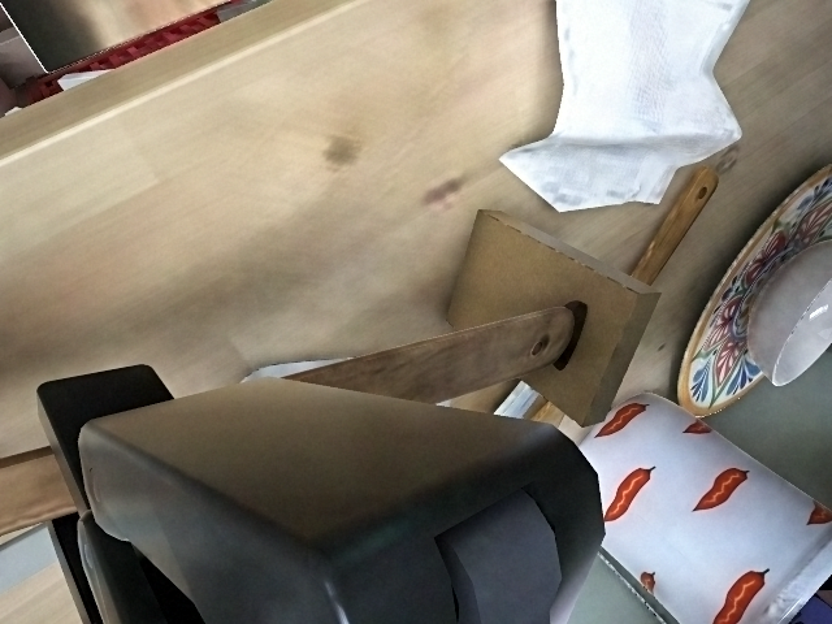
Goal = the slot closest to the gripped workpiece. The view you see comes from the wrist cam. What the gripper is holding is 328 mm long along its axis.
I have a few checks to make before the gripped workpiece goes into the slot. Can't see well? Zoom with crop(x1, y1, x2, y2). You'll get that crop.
crop(330, 230, 630, 530)
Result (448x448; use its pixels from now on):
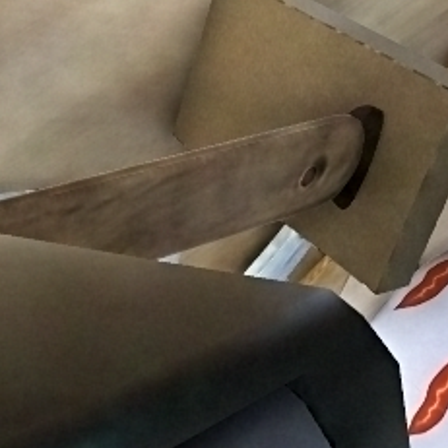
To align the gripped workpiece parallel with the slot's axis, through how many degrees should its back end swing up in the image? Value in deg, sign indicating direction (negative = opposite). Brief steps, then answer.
Leading end at [344, 153]
50 mm back along its center line: [229, 184]
If it were straight, that would be at [213, 170]
The difference has a component of 16.3 px down in the image
At about 4.16 px/mm, that's 16.3 / 4.16 = 3.9 mm
Its back end leans asin(3.9 / 50) = 4° that way, so its leading end points up in the image
=> 4
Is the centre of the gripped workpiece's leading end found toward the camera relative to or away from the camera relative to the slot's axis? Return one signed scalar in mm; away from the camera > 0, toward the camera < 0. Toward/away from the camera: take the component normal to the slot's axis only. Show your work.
Leading end at [344, 153], slot at [350, 154]
Gap along the axis ≈ 2.9 mm
Pushed straight in, it lands at [351, 152]
Its miss has a component of 1.3 px toward the camera
Scale that way ≈ 2.88 px/mm
Offset = 1.3 / 2.88 = 0.5 mm
=> -0.5
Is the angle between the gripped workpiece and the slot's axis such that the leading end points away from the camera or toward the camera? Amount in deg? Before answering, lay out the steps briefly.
Leading end at [344, 153]
50 mm back along its center line: [229, 184]
If it were straight, that would be at [213, 170]
The difference has a component of 13.0 px toward the camera
At about 2.85 px/mm, that's 13.0 / 2.85 = 4.6 mm
Its back end leans asin(4.6 / 50) = 5° that way, so its leading end points away from the camera
=> 5° away
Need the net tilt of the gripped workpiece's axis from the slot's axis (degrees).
7
